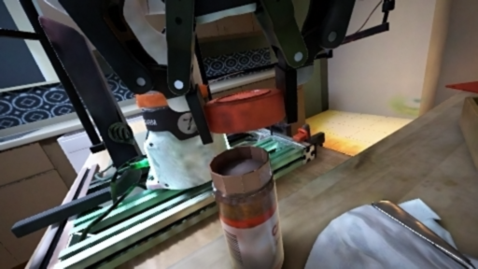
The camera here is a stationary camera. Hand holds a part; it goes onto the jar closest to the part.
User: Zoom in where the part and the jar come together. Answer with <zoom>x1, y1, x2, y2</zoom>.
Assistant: <zoom>180, 40, 360, 220</zoom>
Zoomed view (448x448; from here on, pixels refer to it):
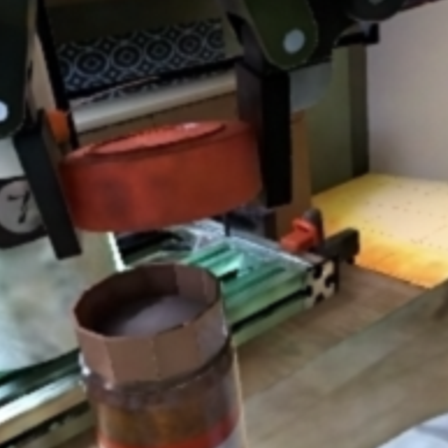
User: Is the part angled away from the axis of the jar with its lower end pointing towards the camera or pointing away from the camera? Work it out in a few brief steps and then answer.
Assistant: If it were straight, the part would be seen about 74° from end-on
It's seen about 76° from end-on
Its back end leans 76 - 74 = 2° away from the camera, so its lower end points towards the camera
Answer: towards
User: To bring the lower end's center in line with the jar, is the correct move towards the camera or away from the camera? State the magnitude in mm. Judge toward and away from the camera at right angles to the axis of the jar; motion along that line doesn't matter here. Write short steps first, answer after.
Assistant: Lower end at (163, 199), jar at (145, 295)
Gap along the axis ≈ 31.5 mm
Pushed straight on, it lands at (181, 293)
Its miss has a component of 5.1 px towards the camera
Scale that way ≈ 1.47 px/mm
Offset = 5.1 / 1.47 = 3.5 mm
Answer: away, 3.5 mm
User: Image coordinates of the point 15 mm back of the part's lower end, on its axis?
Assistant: (154, 148)
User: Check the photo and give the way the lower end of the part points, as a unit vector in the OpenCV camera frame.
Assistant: [0.19, 0.93, 0.31]
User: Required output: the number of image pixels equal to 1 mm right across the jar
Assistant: 3.1
